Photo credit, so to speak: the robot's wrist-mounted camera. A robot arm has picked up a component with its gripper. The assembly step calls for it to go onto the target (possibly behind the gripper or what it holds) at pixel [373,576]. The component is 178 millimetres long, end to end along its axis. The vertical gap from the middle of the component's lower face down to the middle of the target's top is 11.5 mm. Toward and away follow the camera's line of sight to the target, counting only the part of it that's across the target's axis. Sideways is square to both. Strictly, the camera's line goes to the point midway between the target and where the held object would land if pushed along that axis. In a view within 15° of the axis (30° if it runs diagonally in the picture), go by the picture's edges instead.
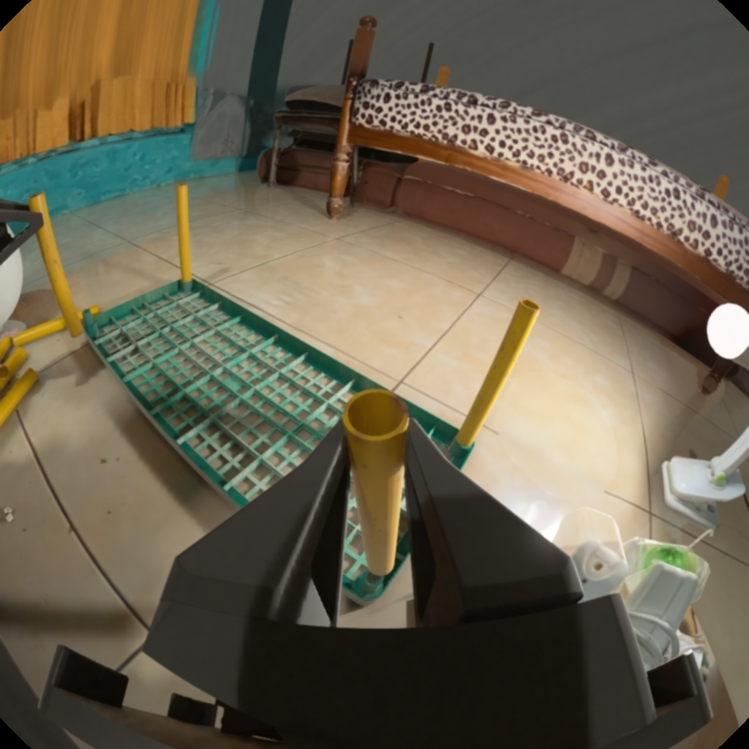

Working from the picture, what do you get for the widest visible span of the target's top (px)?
21
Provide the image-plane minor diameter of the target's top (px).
19
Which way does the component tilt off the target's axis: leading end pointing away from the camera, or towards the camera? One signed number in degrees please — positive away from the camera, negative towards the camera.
10
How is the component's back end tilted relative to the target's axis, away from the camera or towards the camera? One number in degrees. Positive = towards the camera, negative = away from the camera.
10
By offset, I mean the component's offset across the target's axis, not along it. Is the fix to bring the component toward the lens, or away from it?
Toward the lens, 8 mm.
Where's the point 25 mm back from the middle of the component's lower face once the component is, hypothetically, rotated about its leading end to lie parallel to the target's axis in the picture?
(387, 551)
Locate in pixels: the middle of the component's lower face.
(380, 563)
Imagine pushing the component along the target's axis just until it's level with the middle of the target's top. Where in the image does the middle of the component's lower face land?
(377, 568)
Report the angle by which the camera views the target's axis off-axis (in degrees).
20
